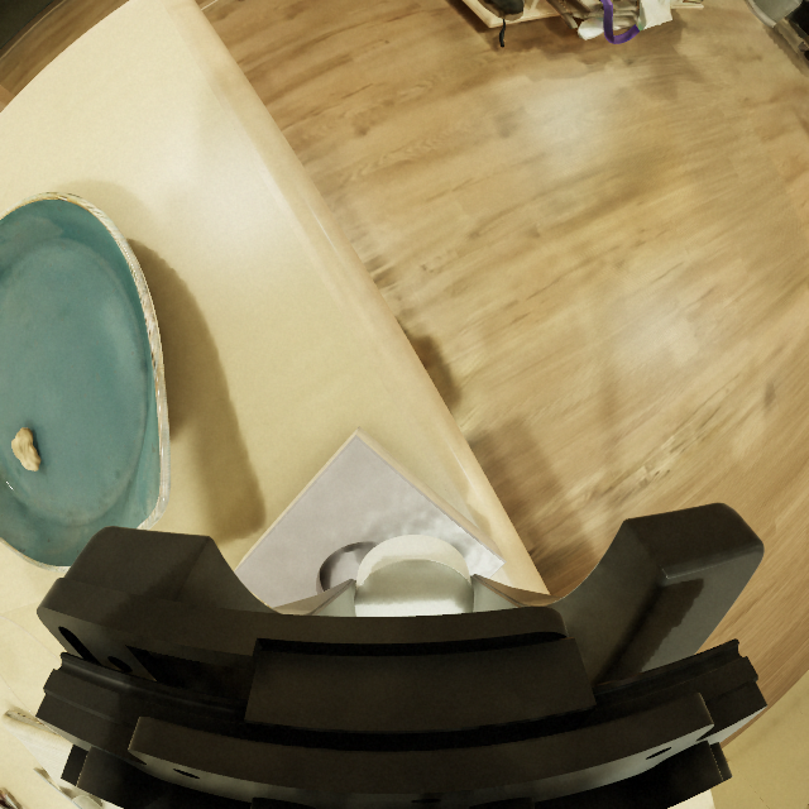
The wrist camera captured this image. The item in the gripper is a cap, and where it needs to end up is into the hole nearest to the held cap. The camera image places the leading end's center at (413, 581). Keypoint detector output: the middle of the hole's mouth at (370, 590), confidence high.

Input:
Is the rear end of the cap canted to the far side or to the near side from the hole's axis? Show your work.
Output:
Leading end at (413, 581)
10 mm back along its center line: (414, 597)
If it were straight, that would be at (415, 595)
The difference has a component of 2.0 px to the far side
At about 2.17 px/mm, that's 2.0 / 2.17 = 0.9 mm
Its rear end leans asin(0.9 / 10) = 5° that way, so its leading end points to the near side
Answer: Far side
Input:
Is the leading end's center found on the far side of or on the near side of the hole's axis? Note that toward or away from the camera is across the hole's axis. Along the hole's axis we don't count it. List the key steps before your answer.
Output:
Leading end at (413, 581), hole at (370, 590)
Gap along the axis ≈ 8.3 mm
Pushed straight in, it lands at (412, 571)
Its miss has a component of 17.8 px to the near side
Scale that way ≈ 2.0 px/mm
Offset = 17.8 / 2.0 = 8.9 mm
Answer: Near side
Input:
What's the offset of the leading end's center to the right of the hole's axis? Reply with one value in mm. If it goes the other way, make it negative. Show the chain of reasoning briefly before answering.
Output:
Leading end at (413, 581), hole at (370, 590)
Gap along the axis ≈ 8.3 mm
Pushed straight in, it lands at (412, 571)
Its miss has a component of 41.8 px right
Scale that way ≈ 2.41 px/mm
Offset = 41.8 / 2.41 = 17.3 mm
Answer: 17.3
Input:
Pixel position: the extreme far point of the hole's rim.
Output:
(373, 632)
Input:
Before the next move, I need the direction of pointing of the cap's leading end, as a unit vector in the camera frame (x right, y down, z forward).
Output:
[-0.01, -0.20, 0.98]
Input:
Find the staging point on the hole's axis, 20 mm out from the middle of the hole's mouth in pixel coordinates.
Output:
(369, 617)
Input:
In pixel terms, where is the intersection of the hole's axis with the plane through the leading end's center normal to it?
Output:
(370, 600)
